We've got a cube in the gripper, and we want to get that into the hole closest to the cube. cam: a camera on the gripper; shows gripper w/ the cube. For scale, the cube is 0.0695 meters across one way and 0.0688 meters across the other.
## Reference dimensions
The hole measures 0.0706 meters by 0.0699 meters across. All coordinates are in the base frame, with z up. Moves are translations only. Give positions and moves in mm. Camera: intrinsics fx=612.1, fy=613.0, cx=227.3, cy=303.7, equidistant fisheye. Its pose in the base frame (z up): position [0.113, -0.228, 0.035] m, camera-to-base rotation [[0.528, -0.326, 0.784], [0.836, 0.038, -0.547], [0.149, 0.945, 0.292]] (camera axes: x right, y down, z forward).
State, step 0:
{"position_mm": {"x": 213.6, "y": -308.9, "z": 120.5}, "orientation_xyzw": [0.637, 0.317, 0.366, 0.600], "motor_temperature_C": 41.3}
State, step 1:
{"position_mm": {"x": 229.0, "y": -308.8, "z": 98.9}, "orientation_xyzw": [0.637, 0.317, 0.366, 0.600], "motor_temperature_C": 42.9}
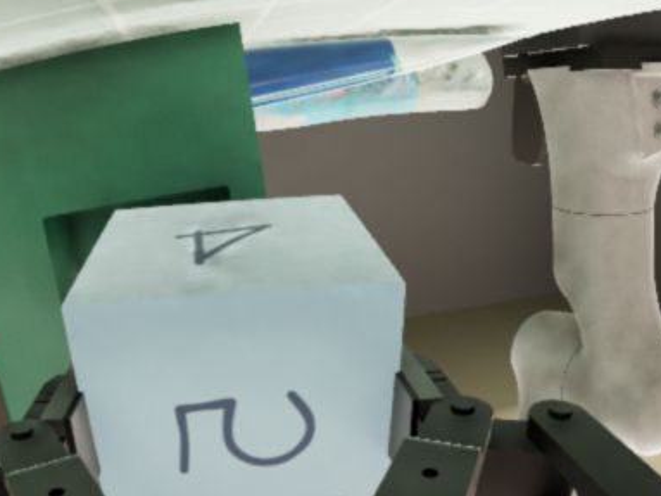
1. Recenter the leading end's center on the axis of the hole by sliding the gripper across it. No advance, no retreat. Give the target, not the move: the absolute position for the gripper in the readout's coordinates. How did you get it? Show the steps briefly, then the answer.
Now at {"x": 229.0, "y": -308.8, "z": 98.9}
Move by {"x": -17.3, "y": -26.5, "z": 0.5}
x: 229.0 - 17.3 = 211.7
y: -308.8 - 26.5 = -335.3
z: 98.9 + 0.5 = 99.4
=> {"x": 211.7, "y": -335.3, "z": 99.4}
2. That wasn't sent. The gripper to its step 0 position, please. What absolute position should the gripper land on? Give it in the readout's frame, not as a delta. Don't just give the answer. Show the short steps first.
Now at {"x": 229.0, "y": -308.8, "z": 98.9}
Move by {"x": -15.4, "y": -0.1, "z": 21.6}
x: 229.0 - 15.4 = 213.6
y: -308.8 - 0.1 = -308.9
z: 98.9 + 21.6 = 120.5
=> {"x": 213.6, "y": -308.9, "z": 120.5}
